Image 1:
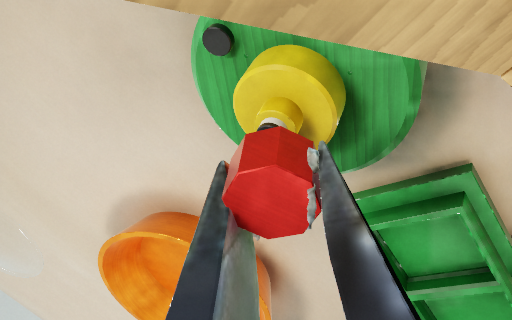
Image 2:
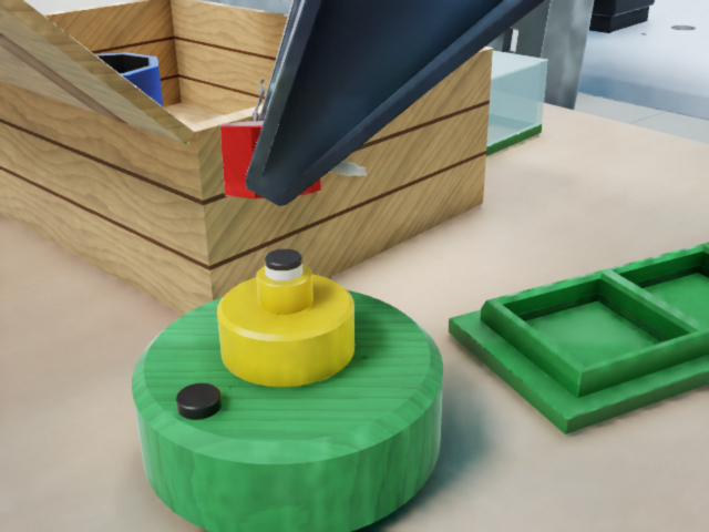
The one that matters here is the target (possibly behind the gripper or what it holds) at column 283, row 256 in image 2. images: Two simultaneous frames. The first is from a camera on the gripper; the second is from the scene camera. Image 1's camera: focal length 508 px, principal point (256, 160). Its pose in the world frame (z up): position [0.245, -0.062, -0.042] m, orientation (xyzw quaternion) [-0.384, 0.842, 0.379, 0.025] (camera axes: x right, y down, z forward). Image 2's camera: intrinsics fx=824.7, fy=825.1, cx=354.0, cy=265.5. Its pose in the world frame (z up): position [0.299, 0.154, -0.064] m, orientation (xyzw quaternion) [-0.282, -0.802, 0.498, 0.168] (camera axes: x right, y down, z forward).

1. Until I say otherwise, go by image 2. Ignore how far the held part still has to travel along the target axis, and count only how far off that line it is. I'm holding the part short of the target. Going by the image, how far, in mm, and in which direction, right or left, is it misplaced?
1.6 mm, left
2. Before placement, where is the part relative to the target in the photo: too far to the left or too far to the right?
It's too far to the left.
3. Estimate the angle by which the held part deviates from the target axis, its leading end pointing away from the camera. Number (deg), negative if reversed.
-14
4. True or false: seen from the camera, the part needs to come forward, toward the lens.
True
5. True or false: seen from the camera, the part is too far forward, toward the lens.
False
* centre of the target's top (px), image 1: (269, 138)
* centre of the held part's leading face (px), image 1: (276, 162)
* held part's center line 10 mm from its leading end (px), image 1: (273, 190)
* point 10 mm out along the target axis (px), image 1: (256, 162)
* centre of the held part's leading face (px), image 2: (272, 192)
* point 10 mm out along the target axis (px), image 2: (280, 212)
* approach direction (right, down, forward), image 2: [0.01, 0.89, 0.45]
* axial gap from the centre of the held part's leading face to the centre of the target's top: 12.1 mm
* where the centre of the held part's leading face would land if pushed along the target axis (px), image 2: (275, 244)
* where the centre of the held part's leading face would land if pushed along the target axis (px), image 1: (291, 133)
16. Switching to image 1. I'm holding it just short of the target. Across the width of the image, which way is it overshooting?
To the right.
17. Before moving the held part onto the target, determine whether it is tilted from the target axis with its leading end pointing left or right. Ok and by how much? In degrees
11° left
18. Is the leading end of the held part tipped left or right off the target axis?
left
